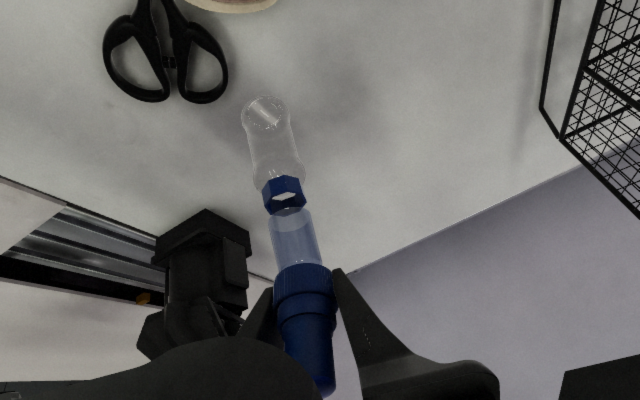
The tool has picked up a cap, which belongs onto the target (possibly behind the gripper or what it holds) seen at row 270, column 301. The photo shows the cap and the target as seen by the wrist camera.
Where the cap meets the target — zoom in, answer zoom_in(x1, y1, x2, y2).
zoom_in(210, 200, 400, 390)
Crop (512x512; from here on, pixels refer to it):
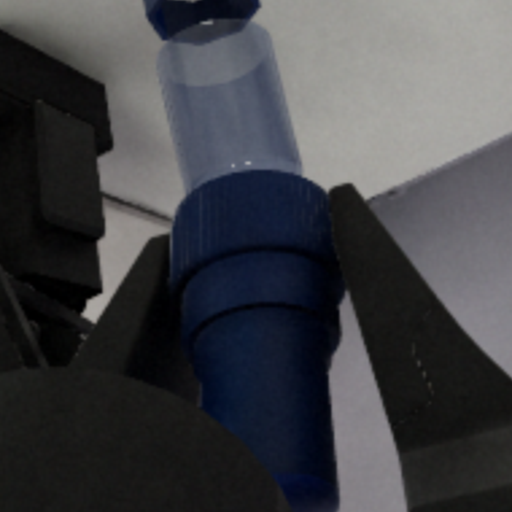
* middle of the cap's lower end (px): (255,223)
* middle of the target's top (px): (246,189)
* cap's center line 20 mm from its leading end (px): (261,333)
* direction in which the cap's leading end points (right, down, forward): [-0.08, -0.62, 0.78]
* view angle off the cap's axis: 53.2°
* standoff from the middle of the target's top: 5.5 mm
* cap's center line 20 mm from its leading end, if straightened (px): (283,343)
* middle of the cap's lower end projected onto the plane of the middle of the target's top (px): (248,193)

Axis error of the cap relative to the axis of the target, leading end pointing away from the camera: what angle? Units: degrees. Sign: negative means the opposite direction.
15.1

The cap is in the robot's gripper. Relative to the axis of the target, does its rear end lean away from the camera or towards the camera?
towards

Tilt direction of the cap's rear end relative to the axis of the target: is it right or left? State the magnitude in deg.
8.1° left

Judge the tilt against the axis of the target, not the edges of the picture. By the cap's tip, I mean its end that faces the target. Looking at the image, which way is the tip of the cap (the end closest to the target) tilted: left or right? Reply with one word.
right

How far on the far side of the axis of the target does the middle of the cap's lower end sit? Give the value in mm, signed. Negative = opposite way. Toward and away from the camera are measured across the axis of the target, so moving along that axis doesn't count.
1.6
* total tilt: 17.1°
